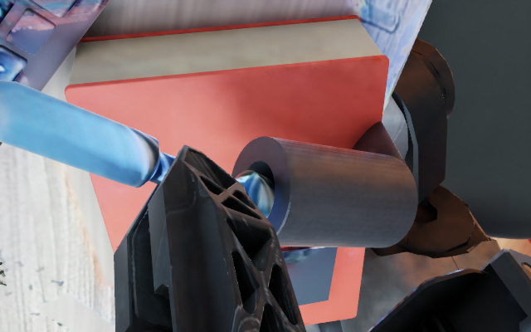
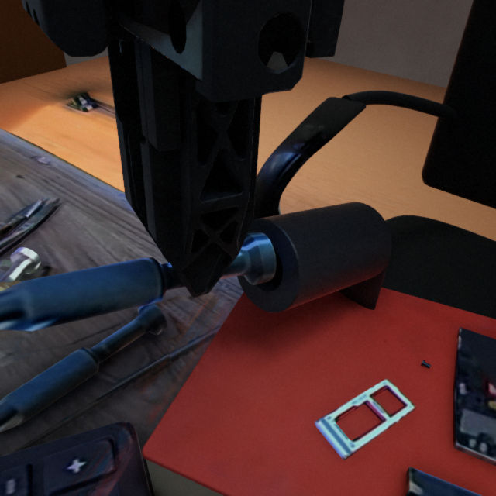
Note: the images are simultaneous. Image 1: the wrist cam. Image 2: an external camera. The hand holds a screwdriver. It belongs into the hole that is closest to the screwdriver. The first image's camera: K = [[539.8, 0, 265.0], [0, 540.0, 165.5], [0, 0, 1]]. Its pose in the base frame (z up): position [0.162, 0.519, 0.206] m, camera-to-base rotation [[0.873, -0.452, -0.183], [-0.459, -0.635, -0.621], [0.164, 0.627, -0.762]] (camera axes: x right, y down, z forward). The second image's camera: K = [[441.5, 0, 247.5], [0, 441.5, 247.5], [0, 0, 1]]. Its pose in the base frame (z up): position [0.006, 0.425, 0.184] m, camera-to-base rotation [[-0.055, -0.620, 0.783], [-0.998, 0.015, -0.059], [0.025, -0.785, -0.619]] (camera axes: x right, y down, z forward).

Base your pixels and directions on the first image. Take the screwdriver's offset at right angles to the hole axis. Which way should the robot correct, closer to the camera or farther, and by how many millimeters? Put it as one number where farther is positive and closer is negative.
+3.4 mm

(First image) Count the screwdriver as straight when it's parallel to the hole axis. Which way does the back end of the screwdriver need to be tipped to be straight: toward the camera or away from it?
The back end needs to be tipped away from the camera.

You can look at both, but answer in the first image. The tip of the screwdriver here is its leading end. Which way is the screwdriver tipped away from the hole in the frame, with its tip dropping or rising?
dropping

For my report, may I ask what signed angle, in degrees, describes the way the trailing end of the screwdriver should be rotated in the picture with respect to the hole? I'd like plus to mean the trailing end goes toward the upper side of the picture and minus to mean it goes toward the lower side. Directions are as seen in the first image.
-14°

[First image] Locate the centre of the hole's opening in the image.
(257, 190)

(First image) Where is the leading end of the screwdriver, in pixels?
(255, 203)

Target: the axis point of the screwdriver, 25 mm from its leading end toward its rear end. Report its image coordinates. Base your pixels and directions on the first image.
(187, 177)

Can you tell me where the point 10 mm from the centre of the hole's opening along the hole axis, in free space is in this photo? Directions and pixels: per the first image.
(230, 188)

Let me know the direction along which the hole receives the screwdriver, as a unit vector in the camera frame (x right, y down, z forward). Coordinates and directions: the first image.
[0.82, 0.10, 0.57]

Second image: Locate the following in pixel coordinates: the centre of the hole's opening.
(264, 266)

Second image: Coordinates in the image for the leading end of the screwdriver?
(263, 256)

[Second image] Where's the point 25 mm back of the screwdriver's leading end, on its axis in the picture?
(196, 270)

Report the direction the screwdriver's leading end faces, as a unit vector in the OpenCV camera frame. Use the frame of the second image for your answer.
[0.89, -0.17, 0.43]

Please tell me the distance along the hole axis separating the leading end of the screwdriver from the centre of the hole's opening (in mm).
2.5

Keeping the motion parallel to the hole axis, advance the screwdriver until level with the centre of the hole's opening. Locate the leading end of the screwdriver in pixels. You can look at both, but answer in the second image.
(268, 255)

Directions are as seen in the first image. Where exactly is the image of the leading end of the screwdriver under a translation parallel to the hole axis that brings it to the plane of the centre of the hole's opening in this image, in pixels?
(262, 204)
